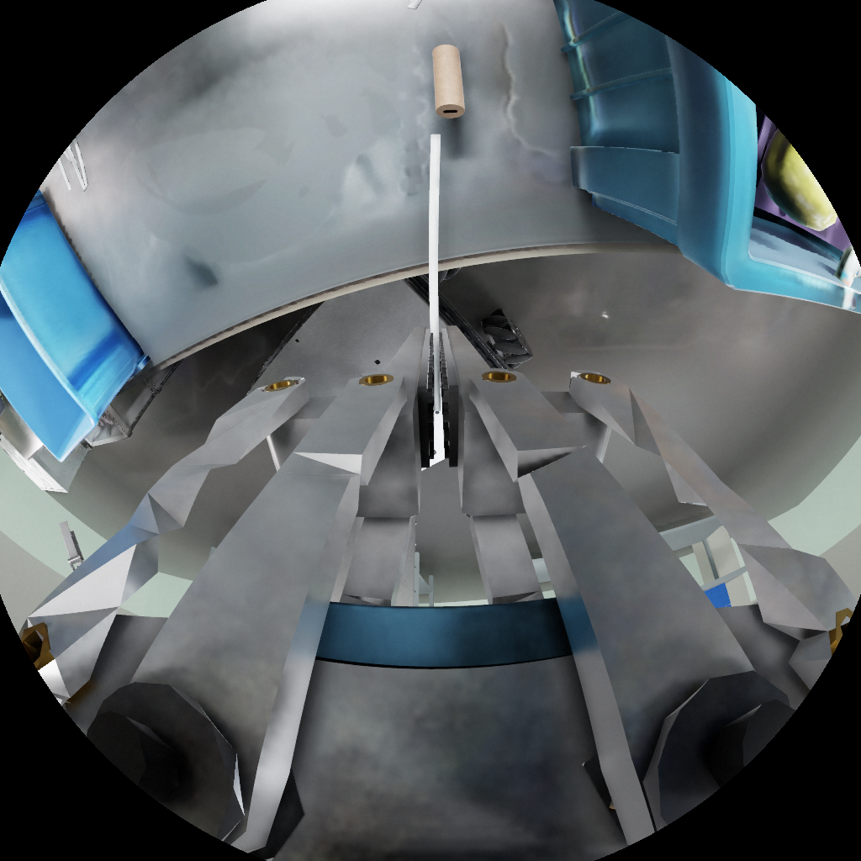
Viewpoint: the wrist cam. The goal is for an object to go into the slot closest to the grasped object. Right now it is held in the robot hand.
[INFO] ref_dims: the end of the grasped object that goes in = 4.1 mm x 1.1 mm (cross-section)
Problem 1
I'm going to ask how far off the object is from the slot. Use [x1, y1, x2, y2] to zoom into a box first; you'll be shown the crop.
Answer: [370, 90, 500, 220]
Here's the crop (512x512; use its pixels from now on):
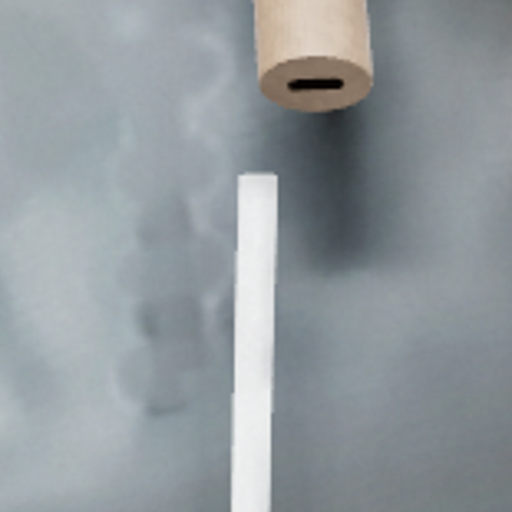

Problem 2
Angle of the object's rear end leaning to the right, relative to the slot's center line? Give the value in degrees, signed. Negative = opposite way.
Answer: -2

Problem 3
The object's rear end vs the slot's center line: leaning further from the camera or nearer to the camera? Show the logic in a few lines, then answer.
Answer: If it were straight, the object would be seen about 58° from end-on
It's seen about 74° from end-on
Its rear end leans 74 - 58 = 16° further from the camera, so its leading end points nearer to the camera
=> Further

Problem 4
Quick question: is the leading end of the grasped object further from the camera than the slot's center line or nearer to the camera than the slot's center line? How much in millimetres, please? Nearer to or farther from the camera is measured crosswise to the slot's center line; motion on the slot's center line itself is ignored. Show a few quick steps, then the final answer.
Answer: Leading end at [258, 175], slot at [315, 84]
Gap along the axis ≈ 8.4 mm
Pushed straight in, it lands at [255, 109]
Its miss has a component of 23.5 px further from the camera
Scale that way ≈ 5.36 px/mm
Offset = 23.5 / 5.36 = 4.4 mm
=> Further, 4.4 mm

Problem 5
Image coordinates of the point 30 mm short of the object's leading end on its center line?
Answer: [261, 462]

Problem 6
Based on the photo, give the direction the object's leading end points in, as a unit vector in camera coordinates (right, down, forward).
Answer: [-0.01, -0.79, -0.61]

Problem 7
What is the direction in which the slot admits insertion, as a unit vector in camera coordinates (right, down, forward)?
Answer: [-0.03, -0.93, -0.37]

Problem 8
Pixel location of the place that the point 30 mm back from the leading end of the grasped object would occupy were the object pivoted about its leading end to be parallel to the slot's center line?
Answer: [269, 446]
